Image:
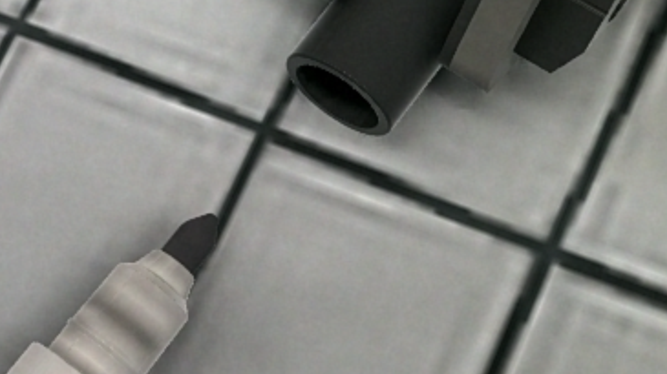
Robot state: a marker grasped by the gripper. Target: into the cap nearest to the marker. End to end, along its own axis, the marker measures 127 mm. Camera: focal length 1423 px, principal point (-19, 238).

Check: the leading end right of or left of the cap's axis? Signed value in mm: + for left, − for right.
2.8

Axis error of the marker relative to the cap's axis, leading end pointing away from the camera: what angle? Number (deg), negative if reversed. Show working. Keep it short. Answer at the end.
If it were straight, the marker would be seen about 77° from end-on
It's seen about 77° from end-on
Its back end leans 77 - 77 = 0°
=> 0

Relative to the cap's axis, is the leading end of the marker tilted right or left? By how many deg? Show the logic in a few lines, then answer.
Leading end at (214, 215)
20 mm back along its center line: (112, 341)
If it were straight, that would be at (114, 343)
The difference has a component of 2.1 px left
At about 8.34 px/mm, that's 2.1 / 8.34 = 0.3 mm
Its back end leans asin(0.3 / 20) = 1° that way, so its leading end points right
=> 1 deg right

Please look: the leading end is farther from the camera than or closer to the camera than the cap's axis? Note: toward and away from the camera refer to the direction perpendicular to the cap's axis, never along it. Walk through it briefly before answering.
Leading end at (214, 215), cap at (336, 96)
Gap along the axis ≈ 21.9 mm
Pushed straight in, it lands at (321, 79)
Its miss has a component of 4.4 px closer to the camera
Scale that way ≈ 2.77 px/mm
Offset = 4.4 / 2.77 = 1.6 mm
=> Closer

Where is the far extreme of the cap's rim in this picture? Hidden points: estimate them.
(326, 109)

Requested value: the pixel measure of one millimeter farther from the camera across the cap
2.8

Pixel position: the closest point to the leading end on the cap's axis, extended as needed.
(230, 232)
